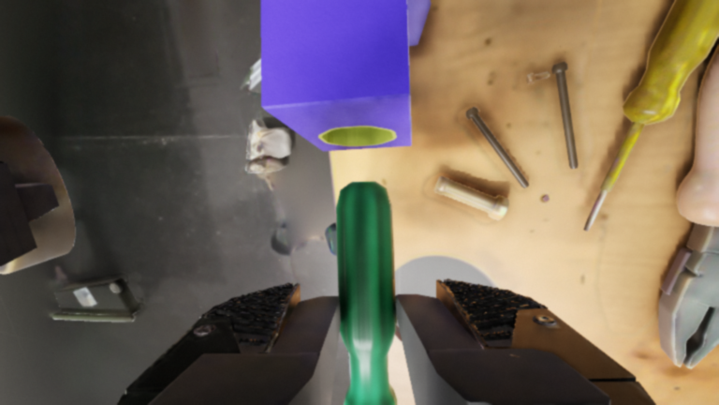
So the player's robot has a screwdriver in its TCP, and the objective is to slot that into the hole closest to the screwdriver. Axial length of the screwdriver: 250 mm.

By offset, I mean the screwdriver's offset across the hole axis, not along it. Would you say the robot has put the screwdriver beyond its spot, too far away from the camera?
Yes
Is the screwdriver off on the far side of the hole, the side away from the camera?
Yes
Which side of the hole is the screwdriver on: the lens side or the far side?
the far side
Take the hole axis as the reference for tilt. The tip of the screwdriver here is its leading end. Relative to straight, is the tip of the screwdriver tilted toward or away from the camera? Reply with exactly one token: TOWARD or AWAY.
TOWARD
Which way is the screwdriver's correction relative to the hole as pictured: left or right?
Left
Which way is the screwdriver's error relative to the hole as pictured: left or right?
Right
